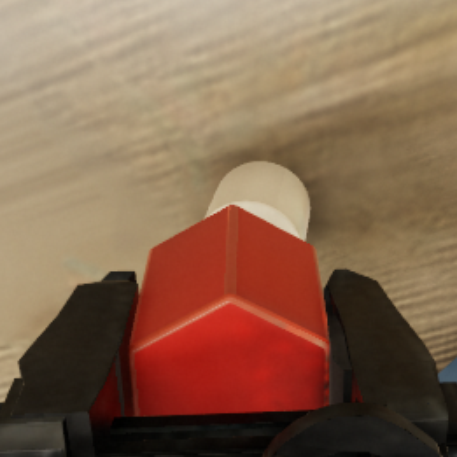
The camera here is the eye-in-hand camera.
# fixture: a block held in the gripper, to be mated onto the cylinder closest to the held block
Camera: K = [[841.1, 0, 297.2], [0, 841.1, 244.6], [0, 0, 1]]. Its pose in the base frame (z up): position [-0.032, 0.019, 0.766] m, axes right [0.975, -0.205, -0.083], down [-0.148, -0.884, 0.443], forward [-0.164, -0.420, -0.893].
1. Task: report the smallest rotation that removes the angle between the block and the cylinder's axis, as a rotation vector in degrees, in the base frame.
[-3, -7, 0]
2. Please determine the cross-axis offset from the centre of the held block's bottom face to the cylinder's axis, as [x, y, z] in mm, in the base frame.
[-1.2, -3.7, 0.0]
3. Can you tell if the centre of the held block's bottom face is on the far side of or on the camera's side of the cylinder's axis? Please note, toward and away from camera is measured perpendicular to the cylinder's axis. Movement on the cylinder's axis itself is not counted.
Camera's side
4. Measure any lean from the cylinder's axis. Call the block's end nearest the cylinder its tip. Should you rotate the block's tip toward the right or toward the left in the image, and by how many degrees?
Toward the right, 8°
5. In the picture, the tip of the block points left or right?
left
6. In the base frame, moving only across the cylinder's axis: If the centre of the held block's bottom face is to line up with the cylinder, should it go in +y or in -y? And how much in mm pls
-y, 3.7 mm
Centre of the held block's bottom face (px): (234, 288)
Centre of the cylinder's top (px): (248, 250)
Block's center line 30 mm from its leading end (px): (232, 364)
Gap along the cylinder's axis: 27.1 mm
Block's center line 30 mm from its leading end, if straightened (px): (212, 360)
